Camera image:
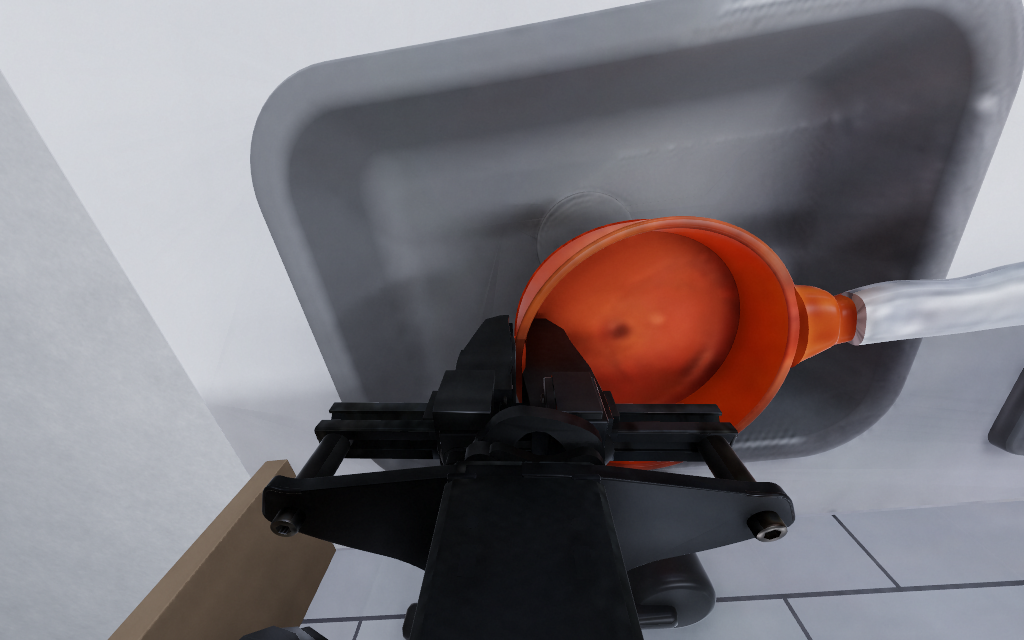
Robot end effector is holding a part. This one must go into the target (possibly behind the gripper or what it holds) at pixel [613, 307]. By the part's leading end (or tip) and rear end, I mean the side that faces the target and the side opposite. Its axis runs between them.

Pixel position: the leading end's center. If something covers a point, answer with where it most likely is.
(627, 332)
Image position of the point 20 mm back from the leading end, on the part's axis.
(645, 358)
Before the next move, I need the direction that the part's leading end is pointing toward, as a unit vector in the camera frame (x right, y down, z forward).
[0.01, -0.40, 0.92]
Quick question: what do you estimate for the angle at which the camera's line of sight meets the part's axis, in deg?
31°
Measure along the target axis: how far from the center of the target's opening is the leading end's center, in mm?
0.7 mm
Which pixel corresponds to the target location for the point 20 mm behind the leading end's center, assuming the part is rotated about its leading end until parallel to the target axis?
(645, 358)
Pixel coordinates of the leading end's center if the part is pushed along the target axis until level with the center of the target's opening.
(627, 331)
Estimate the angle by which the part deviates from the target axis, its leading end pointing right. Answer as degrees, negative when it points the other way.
0
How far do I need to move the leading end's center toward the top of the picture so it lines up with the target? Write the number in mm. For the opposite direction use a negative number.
+10.4
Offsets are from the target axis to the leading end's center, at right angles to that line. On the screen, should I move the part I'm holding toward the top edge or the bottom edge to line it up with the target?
top
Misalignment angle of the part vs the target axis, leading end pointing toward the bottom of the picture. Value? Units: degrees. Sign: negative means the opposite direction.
0
